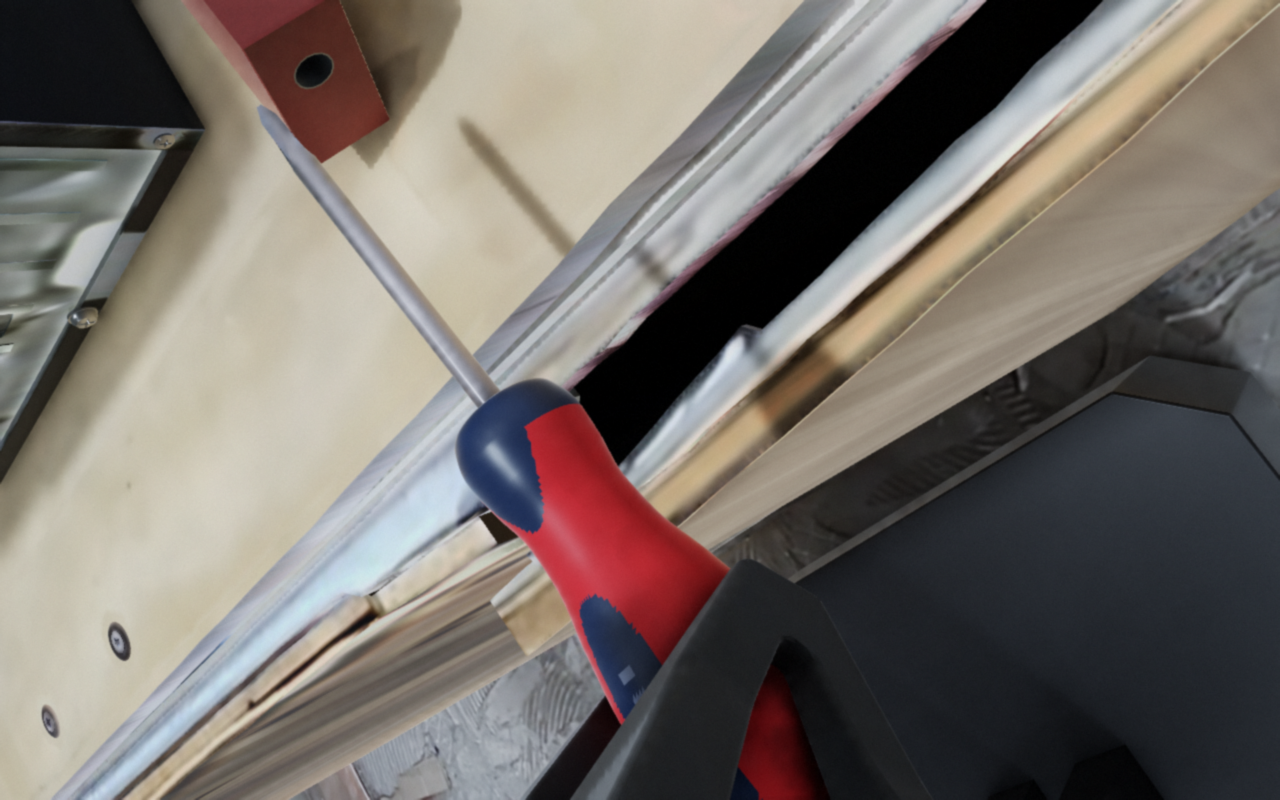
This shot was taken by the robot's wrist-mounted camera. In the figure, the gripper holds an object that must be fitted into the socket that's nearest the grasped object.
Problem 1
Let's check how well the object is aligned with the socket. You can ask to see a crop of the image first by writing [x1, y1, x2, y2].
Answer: [0, 0, 400, 400]
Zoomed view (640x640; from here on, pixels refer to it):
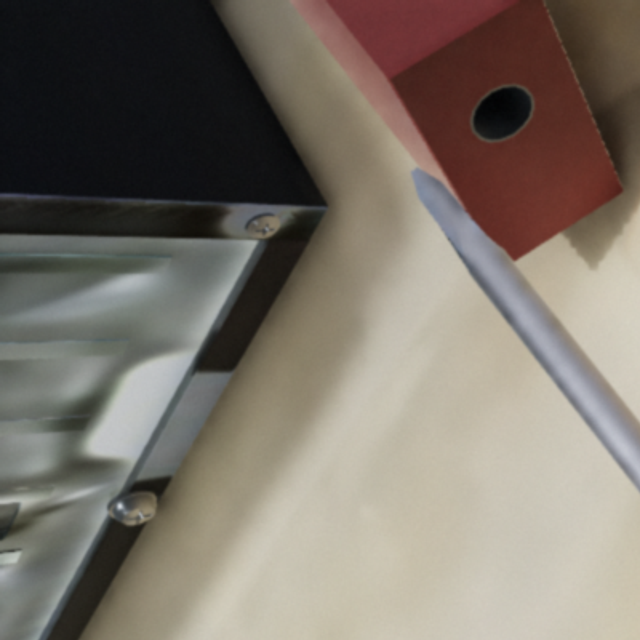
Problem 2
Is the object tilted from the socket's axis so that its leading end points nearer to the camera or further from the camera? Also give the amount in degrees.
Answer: nearer, 1°
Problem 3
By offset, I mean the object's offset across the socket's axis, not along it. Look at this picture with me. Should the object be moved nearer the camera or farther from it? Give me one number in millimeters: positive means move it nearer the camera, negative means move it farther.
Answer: -12.3 mm
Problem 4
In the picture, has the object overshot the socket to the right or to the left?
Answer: It has overshot to the left.
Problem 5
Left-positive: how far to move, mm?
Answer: -12.1 mm
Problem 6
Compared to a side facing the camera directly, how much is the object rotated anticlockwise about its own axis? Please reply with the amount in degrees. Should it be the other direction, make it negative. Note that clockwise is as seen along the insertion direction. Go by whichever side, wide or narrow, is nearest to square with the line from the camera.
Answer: 1
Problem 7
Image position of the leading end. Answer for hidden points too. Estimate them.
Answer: x=415, y=170
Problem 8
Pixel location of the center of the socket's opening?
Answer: x=502, y=113
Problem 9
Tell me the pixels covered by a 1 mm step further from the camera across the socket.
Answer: 5.8
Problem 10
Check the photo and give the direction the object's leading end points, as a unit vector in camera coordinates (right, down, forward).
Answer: [-0.62, -0.74, 0.25]
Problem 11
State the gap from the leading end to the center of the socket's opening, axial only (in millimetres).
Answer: 9.6 mm
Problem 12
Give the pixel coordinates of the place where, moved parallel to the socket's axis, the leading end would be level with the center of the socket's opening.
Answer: x=371, y=114
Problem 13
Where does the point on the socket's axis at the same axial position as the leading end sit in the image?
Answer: x=545, y=165
